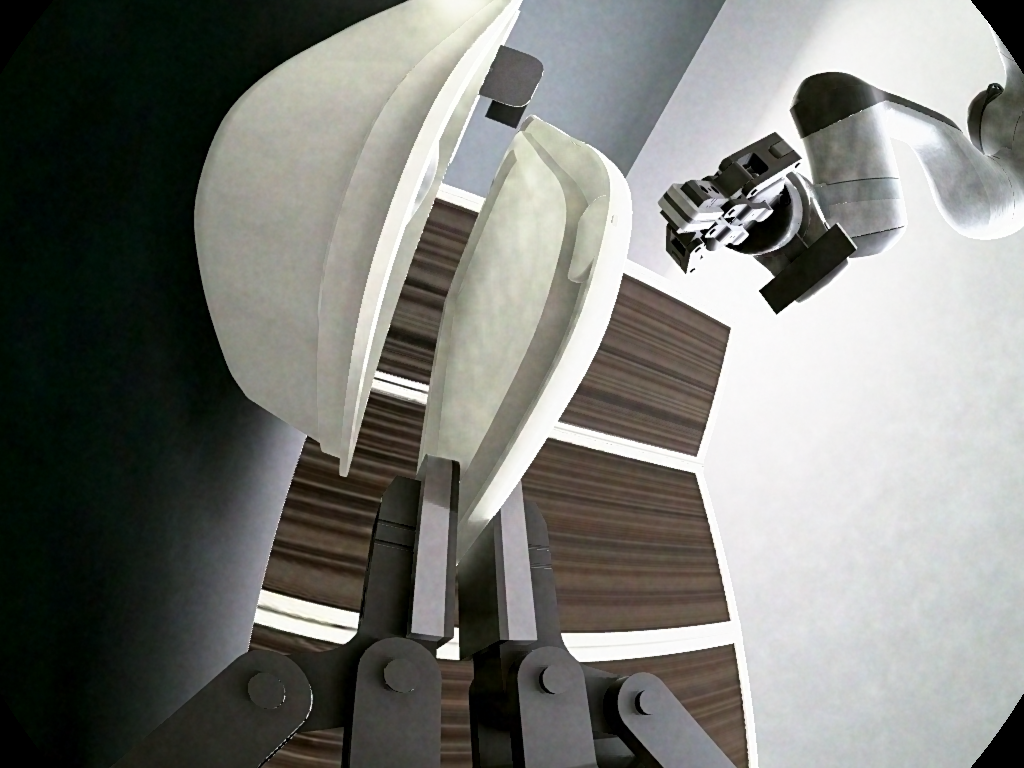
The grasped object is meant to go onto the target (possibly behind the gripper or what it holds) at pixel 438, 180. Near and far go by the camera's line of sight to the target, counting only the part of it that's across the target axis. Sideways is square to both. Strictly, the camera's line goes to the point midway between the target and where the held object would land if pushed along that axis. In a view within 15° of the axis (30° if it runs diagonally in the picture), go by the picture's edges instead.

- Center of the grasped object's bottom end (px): [473, 275]
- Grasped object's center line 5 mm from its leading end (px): [486, 280]
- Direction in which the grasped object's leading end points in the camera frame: [-0.92, -0.27, -0.29]
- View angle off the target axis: 89°
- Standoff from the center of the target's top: 24 mm
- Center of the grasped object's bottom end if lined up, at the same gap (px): [503, 204]
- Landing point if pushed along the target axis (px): [411, 255]
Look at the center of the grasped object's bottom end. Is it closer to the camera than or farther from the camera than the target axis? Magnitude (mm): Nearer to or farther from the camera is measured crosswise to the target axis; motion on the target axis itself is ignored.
Unclear from this view: somewhere between 3 mm closer and 12 mm farther. I'd look again from closer, or from another side.
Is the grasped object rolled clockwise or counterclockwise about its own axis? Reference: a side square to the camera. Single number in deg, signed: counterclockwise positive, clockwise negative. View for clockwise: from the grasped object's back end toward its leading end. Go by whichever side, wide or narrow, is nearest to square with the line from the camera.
24
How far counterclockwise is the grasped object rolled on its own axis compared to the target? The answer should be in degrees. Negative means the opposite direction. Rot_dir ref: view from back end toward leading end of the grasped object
-21
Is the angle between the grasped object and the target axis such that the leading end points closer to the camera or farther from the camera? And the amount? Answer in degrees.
1° farther
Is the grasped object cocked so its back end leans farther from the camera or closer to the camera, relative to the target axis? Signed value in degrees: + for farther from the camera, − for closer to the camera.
-1
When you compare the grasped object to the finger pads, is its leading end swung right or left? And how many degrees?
89° left
